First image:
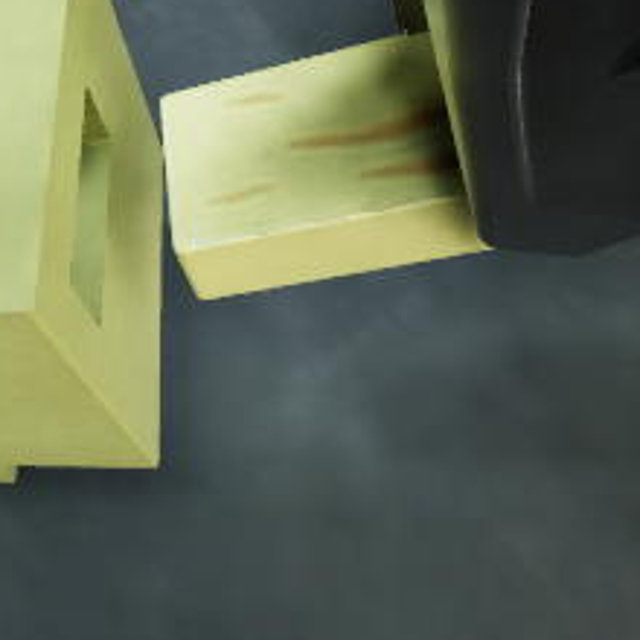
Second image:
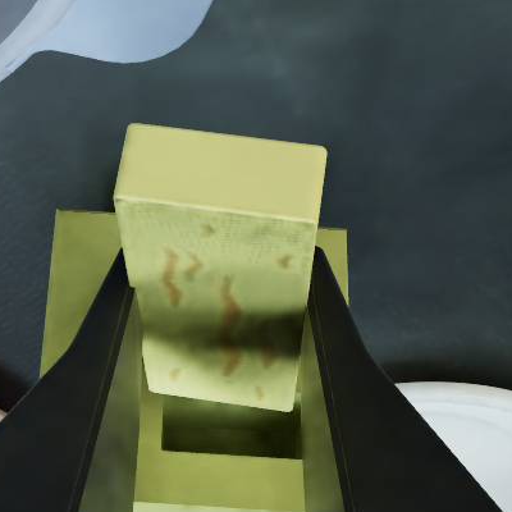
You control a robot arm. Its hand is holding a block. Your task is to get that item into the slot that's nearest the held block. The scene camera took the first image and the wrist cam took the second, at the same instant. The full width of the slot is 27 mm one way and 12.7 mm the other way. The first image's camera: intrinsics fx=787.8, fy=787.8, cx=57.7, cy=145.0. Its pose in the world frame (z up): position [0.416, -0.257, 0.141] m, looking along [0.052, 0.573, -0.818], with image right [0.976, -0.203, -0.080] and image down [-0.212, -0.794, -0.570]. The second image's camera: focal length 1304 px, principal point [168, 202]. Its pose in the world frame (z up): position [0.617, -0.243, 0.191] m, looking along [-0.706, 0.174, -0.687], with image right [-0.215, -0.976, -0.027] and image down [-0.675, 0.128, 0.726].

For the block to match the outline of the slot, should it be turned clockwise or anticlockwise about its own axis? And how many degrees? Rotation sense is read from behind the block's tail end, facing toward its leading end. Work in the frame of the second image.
Anticlockwise, 7°
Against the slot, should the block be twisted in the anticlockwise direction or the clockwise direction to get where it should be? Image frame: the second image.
anticlockwise
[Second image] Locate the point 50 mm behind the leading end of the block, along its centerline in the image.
[222, 256]
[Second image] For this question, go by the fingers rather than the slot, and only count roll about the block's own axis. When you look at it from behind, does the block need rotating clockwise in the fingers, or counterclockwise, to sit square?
counterclockwise
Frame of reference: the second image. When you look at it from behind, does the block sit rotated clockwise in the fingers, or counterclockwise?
clockwise
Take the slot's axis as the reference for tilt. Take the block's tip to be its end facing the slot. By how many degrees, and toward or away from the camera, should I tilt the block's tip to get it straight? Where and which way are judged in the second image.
6 degrees, toward the camera.
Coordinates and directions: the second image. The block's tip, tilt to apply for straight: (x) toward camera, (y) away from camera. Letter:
x
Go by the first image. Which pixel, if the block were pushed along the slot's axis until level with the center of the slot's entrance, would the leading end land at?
[105, 200]
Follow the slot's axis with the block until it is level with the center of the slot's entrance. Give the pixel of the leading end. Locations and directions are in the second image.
[219, 393]
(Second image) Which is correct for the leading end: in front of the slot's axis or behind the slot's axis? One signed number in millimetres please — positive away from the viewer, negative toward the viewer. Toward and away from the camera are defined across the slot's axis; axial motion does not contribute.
4
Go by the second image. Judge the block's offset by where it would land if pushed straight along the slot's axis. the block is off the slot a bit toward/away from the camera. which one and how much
away, 4 mm
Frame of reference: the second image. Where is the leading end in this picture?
[224, 373]
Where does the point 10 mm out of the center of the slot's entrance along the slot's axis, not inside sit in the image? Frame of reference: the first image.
[175, 195]
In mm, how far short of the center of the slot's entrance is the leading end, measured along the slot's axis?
9 mm
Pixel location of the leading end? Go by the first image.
[176, 194]
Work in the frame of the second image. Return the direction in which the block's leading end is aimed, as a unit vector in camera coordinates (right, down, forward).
[0.04, 0.45, 0.89]
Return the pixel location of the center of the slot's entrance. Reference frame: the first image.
[93, 202]
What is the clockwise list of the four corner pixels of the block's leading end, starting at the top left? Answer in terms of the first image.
[158, 95], [179, 148], [196, 303], [171, 253]
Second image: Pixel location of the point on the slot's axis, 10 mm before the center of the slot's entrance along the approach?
[244, 400]
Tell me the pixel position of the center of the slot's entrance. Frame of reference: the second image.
[237, 421]
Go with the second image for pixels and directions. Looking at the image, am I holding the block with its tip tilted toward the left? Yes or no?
No
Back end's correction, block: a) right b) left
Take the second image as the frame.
a
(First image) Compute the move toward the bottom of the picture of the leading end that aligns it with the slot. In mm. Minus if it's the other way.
0
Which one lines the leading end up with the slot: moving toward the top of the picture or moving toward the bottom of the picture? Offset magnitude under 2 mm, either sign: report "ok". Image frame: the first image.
ok
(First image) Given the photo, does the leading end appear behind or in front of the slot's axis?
Behind
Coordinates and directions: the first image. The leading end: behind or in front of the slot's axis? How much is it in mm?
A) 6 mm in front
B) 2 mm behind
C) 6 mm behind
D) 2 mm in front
C
